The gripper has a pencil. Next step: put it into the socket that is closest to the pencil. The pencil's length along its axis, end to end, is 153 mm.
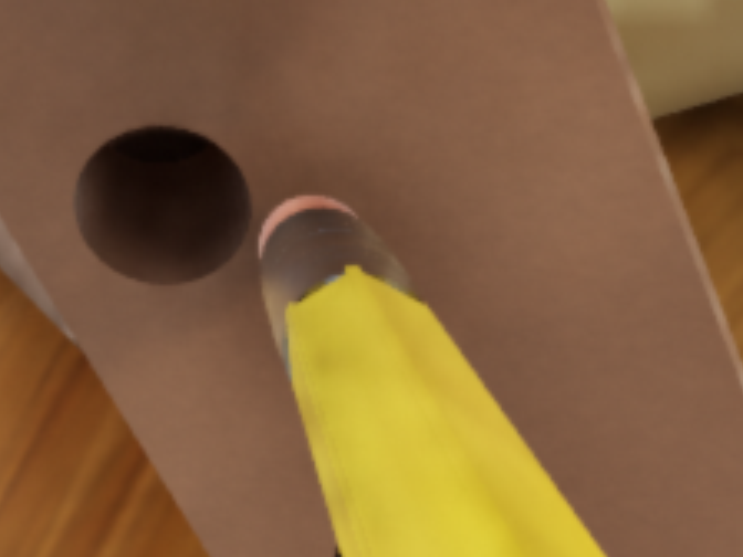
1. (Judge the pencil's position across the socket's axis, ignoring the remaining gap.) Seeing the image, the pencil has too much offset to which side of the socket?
The right
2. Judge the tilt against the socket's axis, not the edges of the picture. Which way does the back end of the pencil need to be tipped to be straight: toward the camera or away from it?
The back end needs to be tipped away from the camera.
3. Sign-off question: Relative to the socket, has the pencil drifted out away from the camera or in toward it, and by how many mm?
In toward the camera, 0.9 mm
